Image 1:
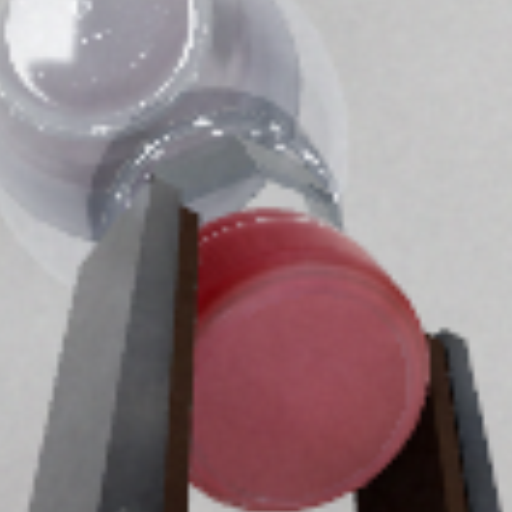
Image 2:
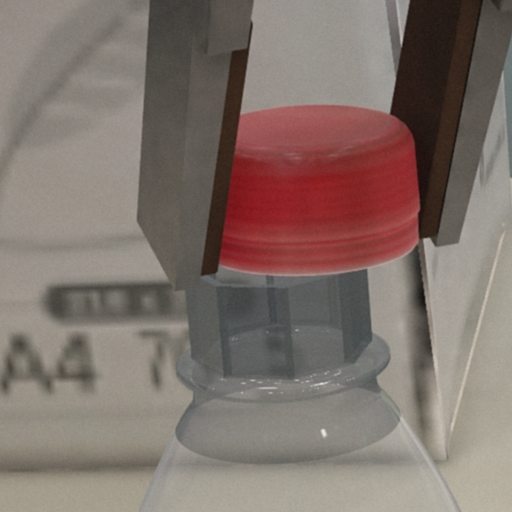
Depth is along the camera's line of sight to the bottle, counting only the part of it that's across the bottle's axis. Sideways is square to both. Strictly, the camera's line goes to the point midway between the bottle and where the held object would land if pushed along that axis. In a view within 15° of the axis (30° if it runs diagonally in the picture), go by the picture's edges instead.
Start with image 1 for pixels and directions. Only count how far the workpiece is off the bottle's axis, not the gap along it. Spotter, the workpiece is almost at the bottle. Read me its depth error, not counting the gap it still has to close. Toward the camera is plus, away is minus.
-6 mm
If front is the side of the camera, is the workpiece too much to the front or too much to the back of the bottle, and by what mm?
Too much to the back, 6 mm.
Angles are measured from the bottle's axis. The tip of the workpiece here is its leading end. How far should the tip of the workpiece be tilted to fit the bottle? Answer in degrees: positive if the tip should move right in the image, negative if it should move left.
+2°
